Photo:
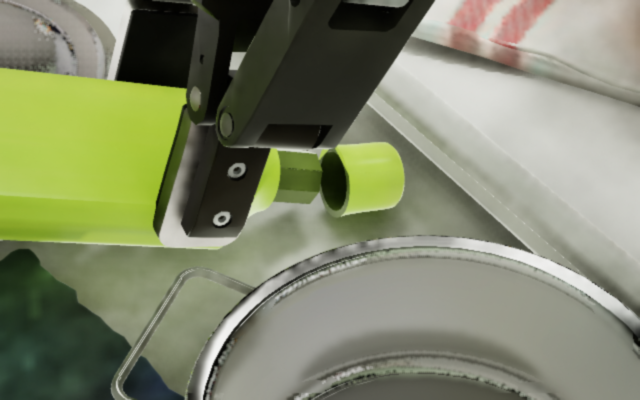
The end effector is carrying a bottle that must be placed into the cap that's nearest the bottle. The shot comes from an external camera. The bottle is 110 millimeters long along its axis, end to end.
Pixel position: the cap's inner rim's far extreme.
(320, 182)

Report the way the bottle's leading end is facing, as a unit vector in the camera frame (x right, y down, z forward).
[0.86, 0.06, 0.51]

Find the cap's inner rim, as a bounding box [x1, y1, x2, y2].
[320, 150, 346, 210]

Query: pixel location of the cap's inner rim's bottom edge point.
(336, 211)

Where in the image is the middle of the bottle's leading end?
(308, 177)

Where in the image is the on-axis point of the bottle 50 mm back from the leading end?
(136, 163)

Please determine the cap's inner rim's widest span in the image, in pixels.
60 px

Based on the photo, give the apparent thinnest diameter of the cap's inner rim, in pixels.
26 px

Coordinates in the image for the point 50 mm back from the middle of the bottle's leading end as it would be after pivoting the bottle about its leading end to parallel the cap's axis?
(129, 196)

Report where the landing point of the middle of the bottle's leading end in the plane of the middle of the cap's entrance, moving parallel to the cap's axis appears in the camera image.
(322, 175)

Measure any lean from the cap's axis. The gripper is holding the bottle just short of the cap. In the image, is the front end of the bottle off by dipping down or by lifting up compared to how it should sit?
down

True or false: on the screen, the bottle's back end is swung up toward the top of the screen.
True

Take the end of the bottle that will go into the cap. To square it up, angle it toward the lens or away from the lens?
Toward the lens

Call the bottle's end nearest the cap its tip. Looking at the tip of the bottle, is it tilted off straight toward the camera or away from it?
Away

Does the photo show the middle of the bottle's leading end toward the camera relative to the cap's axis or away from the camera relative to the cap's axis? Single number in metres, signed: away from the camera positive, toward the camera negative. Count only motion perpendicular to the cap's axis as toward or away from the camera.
0.006

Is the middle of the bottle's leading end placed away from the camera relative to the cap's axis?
Yes

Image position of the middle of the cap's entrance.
(333, 180)
